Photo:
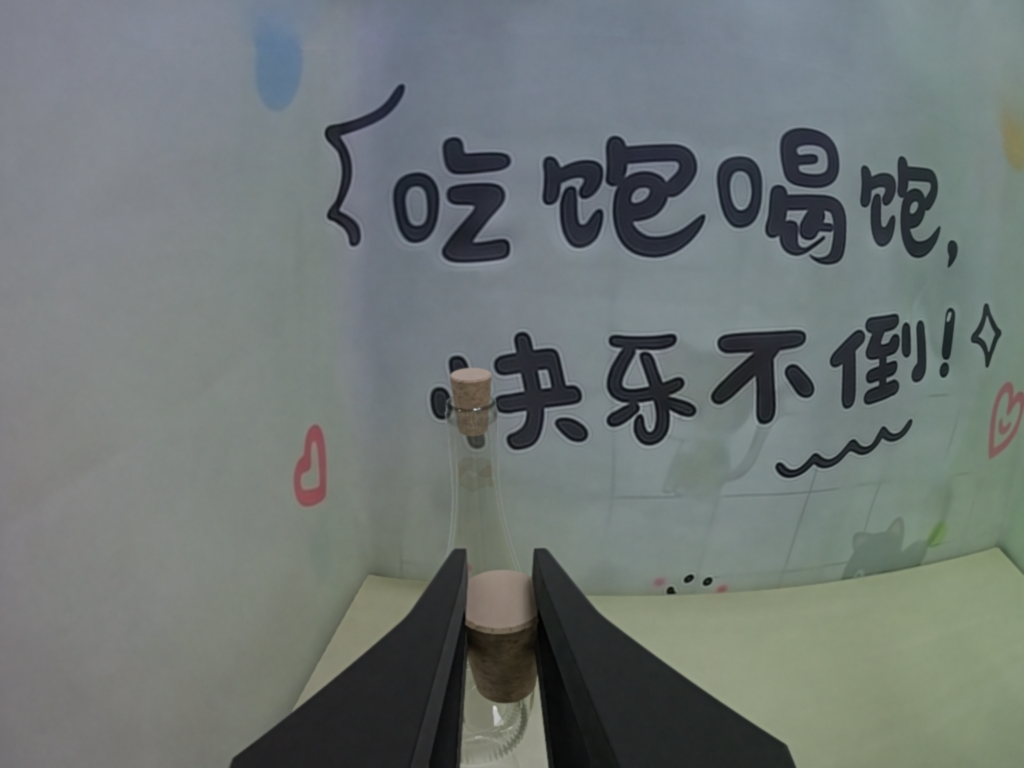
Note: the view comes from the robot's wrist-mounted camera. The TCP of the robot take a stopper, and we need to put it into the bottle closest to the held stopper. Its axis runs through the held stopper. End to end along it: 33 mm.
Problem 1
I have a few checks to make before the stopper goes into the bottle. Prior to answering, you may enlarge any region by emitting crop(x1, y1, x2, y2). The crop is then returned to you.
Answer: crop(400, 538, 630, 768)
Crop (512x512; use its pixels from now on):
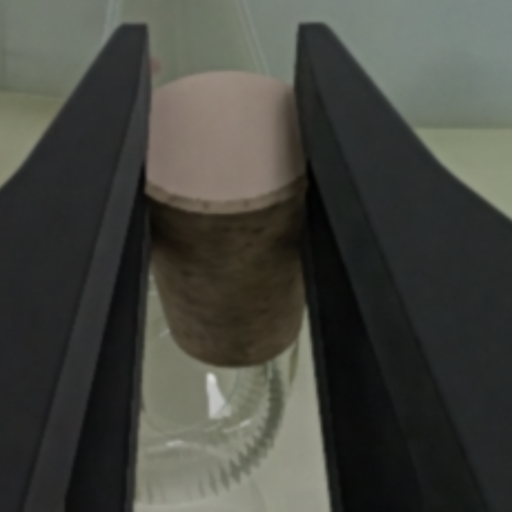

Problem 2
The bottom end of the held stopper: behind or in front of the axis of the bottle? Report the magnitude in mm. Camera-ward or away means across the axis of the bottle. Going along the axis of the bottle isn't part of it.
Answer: Behind, 3.8 mm

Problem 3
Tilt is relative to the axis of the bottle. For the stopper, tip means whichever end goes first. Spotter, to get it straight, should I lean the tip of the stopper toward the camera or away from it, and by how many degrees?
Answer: Away from the camera, 4°

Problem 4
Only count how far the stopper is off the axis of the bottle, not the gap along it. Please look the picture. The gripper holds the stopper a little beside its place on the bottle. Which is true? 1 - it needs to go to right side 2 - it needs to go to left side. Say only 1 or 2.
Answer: 2

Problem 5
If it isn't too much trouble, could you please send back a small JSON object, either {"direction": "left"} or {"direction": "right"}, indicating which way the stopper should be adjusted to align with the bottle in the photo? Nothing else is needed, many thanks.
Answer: {"direction": "left"}

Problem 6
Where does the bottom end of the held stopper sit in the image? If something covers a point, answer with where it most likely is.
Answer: (235, 320)

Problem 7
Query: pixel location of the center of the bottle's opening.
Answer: (153, 357)

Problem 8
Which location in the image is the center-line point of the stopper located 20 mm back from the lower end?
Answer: (228, 216)

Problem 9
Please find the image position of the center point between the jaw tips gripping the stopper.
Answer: (222, 64)

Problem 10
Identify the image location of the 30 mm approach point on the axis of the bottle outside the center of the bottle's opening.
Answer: (131, 211)

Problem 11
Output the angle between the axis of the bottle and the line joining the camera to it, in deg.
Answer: 32°

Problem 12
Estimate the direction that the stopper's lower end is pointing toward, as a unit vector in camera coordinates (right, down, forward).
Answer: [0.03, 0.96, 0.26]

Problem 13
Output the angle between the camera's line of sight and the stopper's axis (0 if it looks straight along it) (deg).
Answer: 38°

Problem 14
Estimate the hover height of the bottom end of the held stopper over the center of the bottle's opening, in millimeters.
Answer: 1.4 mm

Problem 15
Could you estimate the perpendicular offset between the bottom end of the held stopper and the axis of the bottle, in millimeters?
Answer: 11.1 mm

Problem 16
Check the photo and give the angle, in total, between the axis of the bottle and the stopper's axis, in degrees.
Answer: 4°
